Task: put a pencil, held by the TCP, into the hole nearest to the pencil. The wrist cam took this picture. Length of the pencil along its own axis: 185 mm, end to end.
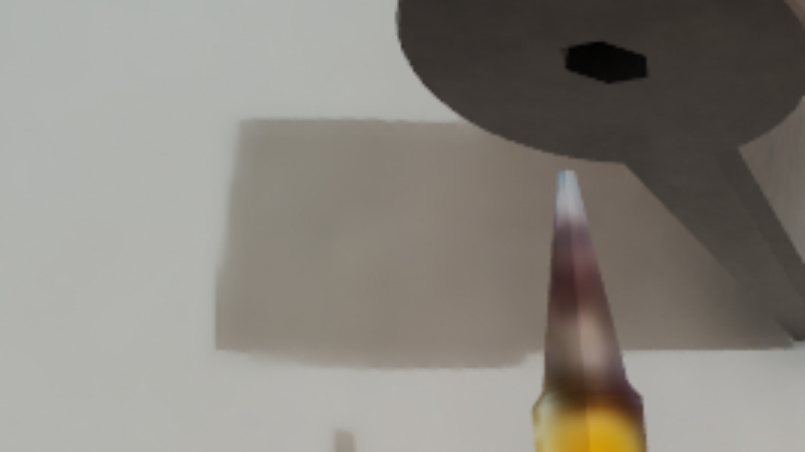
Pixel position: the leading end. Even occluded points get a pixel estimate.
(565, 174)

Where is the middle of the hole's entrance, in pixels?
(605, 62)

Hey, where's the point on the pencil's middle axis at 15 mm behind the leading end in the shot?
(579, 321)

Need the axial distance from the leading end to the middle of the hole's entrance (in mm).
10.7

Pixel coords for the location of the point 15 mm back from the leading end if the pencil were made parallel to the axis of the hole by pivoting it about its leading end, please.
(549, 331)

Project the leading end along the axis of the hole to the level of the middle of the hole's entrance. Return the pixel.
(577, 62)

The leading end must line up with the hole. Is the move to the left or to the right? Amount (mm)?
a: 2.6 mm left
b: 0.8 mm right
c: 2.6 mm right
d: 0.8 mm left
c

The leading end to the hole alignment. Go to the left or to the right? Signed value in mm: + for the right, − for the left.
2.6

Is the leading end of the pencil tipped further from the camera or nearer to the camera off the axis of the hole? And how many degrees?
9° further

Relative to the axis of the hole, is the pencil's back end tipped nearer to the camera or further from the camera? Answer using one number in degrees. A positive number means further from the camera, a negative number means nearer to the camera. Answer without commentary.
-9

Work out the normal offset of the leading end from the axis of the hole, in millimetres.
2.6
